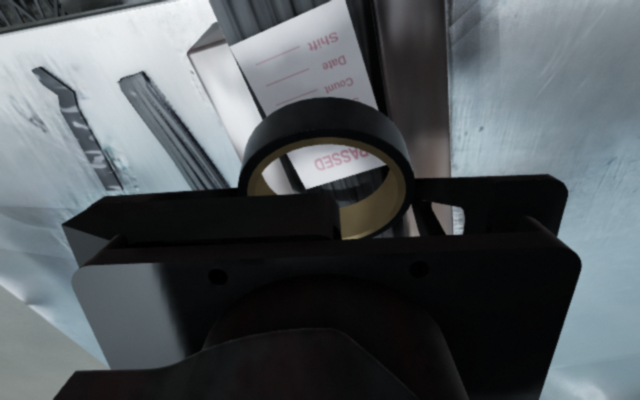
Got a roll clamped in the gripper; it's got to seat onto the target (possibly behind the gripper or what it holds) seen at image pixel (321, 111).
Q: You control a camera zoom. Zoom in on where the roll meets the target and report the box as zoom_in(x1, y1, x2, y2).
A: zoom_in(150, 0, 510, 360)
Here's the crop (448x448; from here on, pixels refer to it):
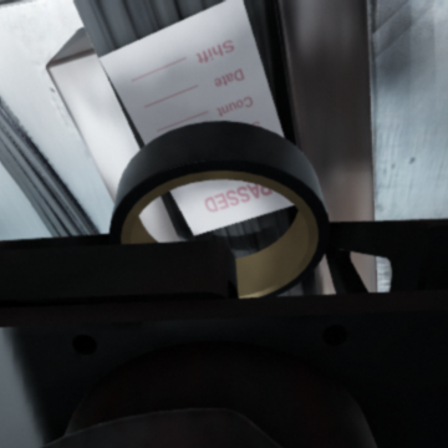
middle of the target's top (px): (212, 139)
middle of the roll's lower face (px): (218, 208)
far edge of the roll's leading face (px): (217, 270)
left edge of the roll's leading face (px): (118, 210)
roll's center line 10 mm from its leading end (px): (218, 225)
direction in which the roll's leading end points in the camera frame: [-0.01, -0.75, 0.66]
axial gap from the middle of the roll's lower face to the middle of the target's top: 18.1 mm
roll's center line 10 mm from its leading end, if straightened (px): (218, 222)
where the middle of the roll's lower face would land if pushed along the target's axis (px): (218, 186)
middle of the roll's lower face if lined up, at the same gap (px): (212, 159)
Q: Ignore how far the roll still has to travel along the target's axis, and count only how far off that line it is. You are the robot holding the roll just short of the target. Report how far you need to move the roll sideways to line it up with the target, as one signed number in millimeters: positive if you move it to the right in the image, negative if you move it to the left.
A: -2.4 mm
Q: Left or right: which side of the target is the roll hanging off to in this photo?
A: right
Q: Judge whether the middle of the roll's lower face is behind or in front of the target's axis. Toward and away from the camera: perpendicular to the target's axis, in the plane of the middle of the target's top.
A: behind
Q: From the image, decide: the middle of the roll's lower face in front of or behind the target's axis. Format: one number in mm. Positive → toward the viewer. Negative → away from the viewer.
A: -22.9
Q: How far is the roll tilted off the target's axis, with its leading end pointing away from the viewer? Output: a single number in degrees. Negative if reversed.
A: -9
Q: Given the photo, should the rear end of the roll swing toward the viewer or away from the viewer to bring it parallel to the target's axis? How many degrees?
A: 9° toward
